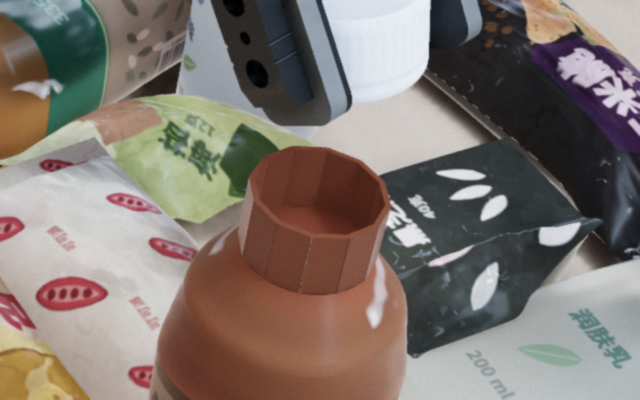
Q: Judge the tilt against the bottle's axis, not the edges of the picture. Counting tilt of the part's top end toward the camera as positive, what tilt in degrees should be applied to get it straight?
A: 4°
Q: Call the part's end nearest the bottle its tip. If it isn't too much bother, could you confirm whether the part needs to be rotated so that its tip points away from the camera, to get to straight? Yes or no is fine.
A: Yes
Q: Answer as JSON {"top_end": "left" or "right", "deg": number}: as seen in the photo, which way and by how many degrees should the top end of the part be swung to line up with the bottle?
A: {"top_end": "right", "deg": 11}
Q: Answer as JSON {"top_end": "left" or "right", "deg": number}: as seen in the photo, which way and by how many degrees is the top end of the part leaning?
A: {"top_end": "left", "deg": 11}
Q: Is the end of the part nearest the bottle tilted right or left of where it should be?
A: right
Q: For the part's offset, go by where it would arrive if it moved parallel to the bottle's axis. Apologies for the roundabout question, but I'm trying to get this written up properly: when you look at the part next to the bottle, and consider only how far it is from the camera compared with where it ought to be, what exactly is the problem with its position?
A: It's too far from the camera
